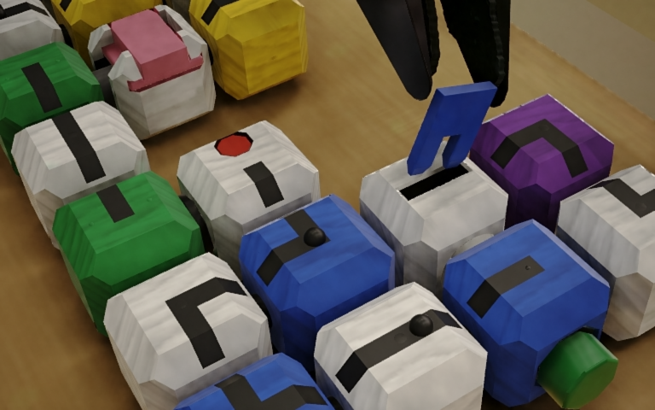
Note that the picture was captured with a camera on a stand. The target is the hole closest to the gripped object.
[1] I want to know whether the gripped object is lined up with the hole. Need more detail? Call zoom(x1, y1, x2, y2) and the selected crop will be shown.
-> zoom(360, 60, 530, 230)
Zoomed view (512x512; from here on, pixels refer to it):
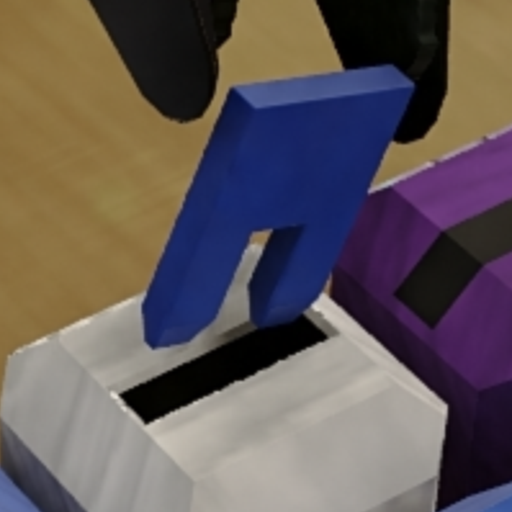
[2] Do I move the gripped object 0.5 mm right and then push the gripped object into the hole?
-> No. Tilt the gripped object's back end 18° left and 9° toward the camera, pivoting on its leading end. Turn it 2° clockwise, as seen from its back end. Then make that move, and guide it straight in.
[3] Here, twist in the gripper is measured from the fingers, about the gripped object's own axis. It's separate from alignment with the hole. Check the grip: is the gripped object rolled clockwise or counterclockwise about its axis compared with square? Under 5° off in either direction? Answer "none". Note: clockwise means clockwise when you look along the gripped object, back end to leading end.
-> none
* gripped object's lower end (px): x=218, y=332
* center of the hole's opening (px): x=224, y=360
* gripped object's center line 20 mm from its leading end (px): x=313, y=111
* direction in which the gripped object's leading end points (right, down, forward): [-0.27, 0.75, 0.60]
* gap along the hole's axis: 3.2 mm
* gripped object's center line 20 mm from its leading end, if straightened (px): x=226, y=122
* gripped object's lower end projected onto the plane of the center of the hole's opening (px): x=217, y=364
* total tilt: 20°
